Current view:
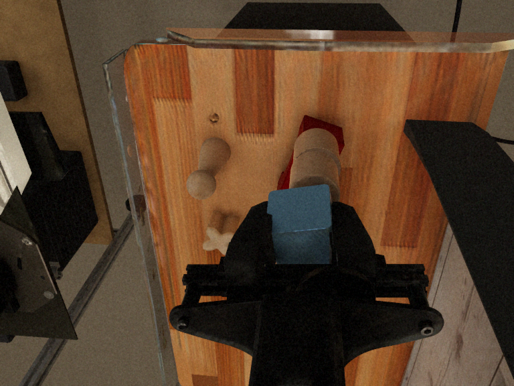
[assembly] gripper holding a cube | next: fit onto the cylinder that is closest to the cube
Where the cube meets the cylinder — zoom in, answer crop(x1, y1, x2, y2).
crop(210, 110, 360, 260)
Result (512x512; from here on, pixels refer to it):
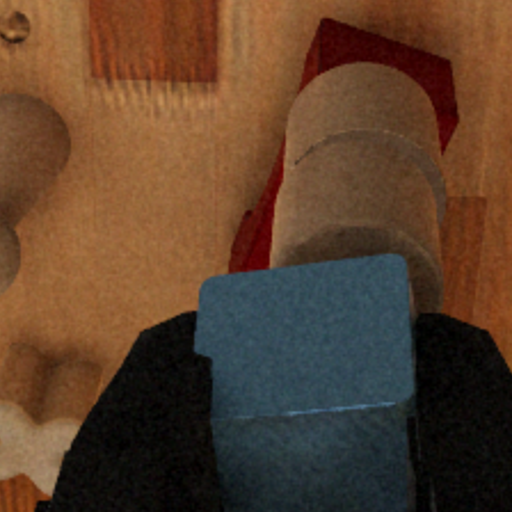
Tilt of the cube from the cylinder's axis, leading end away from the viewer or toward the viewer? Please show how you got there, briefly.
If it were straight, the cube would be seen about 34° from end-on
It's seen about 45° from end-on
Its tail end leans 45 - 34 = 11° away from the viewer, so its leading end points toward the viewer
So: toward
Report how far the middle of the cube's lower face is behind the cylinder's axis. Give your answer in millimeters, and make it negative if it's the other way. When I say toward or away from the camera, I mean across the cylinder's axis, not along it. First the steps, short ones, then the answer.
Leading end at [318, 333], cylinder at [355, 299]
Gap along the axis ≈ 17.1 mm
Pushed straight on, it lands at [320, 274]
Its miss has a component of 24.2 px toward the viewer
Scale that way ≈ 5.24 px/mm
Offset = 24.2 / 5.24 = 4.6 mm
So: -4.6
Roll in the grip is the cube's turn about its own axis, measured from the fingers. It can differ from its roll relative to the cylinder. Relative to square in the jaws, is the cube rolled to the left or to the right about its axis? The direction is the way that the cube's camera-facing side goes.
left
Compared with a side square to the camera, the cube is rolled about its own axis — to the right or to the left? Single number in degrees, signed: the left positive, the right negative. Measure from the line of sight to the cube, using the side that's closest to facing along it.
10
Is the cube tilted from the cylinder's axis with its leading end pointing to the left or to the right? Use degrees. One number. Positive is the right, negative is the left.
-1
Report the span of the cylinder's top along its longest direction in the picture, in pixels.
176 px
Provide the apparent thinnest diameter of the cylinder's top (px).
147 px
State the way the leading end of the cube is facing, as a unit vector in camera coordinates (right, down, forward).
[0.08, -0.68, 0.72]
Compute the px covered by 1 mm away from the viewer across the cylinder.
5.2
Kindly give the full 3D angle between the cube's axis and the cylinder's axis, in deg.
11°
